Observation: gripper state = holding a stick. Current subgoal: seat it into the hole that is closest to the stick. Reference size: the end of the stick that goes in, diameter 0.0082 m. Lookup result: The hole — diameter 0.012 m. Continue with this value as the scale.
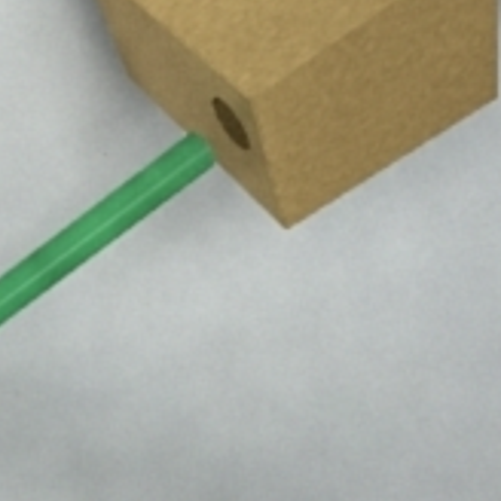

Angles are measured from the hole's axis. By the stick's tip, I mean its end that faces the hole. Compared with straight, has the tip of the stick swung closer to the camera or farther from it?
farther
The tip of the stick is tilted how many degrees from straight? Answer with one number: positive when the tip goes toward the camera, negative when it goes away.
-10°
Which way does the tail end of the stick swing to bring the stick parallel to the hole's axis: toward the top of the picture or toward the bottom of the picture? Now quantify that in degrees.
2 degrees up
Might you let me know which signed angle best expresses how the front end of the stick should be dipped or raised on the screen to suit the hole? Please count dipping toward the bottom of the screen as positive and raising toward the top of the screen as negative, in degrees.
+2°
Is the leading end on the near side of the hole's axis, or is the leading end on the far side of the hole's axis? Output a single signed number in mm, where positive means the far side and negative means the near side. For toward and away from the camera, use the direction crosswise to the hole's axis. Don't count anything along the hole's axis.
2.6
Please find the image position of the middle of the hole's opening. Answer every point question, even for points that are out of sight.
[230, 123]
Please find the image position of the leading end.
[201, 149]
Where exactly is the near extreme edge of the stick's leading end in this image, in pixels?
[208, 144]
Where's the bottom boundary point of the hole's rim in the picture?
[247, 150]
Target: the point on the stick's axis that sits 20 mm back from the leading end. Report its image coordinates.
[112, 215]
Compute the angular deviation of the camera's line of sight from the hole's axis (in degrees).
77
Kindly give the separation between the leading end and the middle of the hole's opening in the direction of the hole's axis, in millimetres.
5.8
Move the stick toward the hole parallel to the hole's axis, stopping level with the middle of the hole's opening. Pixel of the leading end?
[230, 129]
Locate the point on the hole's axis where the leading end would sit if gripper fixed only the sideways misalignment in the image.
[201, 143]
